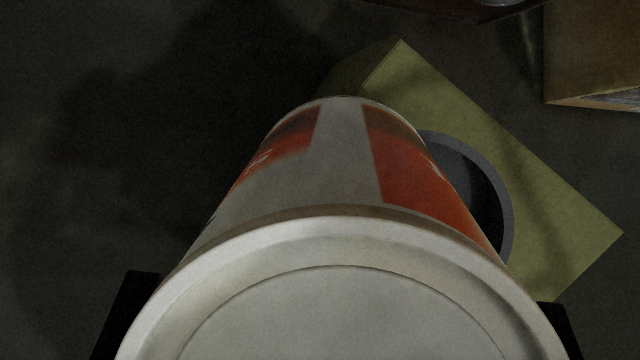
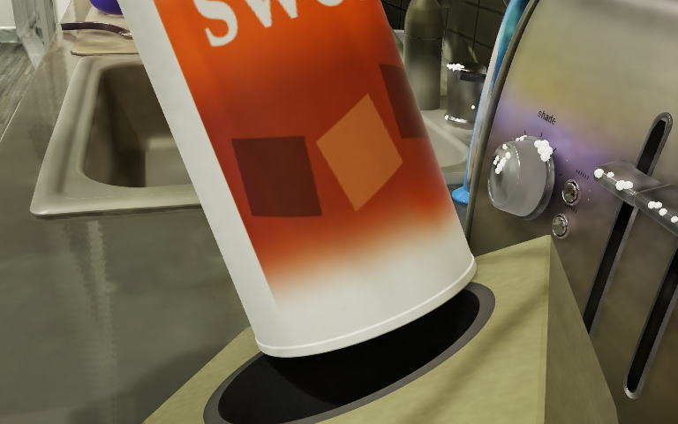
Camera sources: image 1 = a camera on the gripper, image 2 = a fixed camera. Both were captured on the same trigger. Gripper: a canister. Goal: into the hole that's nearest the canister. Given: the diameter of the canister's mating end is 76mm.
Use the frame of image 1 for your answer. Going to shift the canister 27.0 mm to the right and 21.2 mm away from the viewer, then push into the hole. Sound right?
Yes. It's already straight, so go ahead.
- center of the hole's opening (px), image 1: [409, 230]
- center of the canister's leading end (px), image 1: [342, 186]
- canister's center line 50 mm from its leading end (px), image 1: [342, 220]
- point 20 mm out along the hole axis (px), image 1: [413, 246]
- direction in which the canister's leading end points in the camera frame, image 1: [0.03, -0.22, 0.97]
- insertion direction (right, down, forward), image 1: [0.06, -0.24, 0.97]
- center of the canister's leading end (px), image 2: [366, 301]
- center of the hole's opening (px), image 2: [347, 347]
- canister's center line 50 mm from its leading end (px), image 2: [311, 160]
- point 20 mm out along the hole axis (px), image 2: [320, 282]
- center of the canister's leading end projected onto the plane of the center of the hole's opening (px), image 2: [368, 306]
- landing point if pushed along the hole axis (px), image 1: [342, 185]
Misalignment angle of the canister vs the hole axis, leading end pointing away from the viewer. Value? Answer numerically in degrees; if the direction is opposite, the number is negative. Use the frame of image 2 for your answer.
1
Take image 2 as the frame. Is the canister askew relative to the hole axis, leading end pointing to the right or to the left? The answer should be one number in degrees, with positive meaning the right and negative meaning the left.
-1
